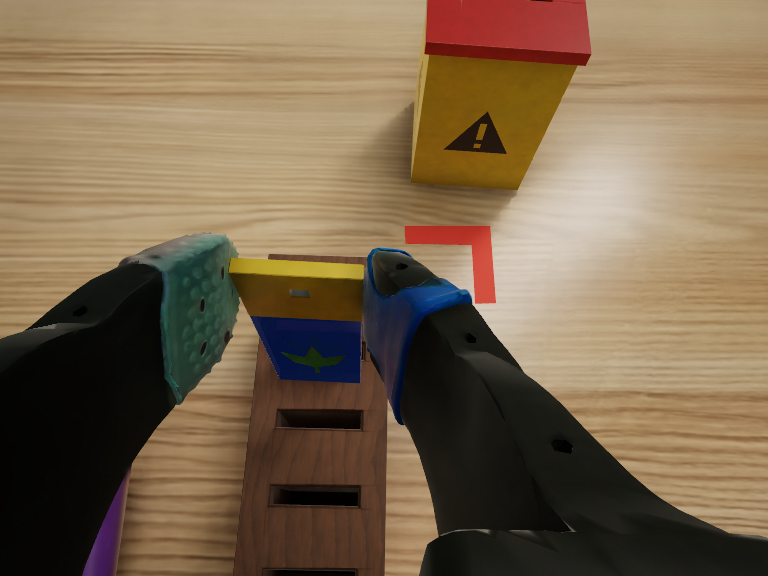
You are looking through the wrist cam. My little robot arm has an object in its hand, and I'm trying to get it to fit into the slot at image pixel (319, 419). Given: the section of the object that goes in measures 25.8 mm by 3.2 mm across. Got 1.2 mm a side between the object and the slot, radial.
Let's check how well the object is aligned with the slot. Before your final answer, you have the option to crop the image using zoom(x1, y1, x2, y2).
zoom(200, 280, 450, 530)
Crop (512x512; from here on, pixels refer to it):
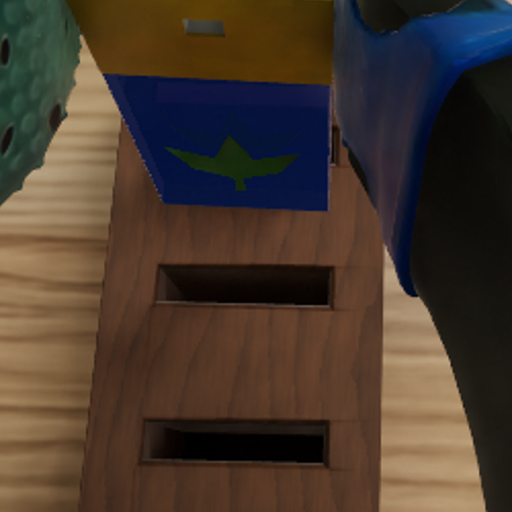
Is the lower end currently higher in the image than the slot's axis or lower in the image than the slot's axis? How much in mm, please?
Higher, 11.2 mm
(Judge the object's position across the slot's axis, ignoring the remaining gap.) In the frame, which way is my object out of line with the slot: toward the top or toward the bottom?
top
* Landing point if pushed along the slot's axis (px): (253, 218)
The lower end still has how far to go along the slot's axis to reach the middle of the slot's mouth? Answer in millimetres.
Can't tell exactly when looking along the axis: roughly 3 to 23 mm. A look from the side would help.
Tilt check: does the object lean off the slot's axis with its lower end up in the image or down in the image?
Down
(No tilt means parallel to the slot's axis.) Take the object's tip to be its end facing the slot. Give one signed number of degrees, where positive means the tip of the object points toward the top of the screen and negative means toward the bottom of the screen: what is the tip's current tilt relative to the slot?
-3
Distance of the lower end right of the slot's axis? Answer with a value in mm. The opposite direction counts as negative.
1.0
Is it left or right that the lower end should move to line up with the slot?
Left
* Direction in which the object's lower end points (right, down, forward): [-0.04, 0.42, 0.90]
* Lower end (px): (246, 198)
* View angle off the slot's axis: 10°
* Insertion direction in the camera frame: [-0.04, 0.38, 0.93]
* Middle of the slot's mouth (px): (243, 285)
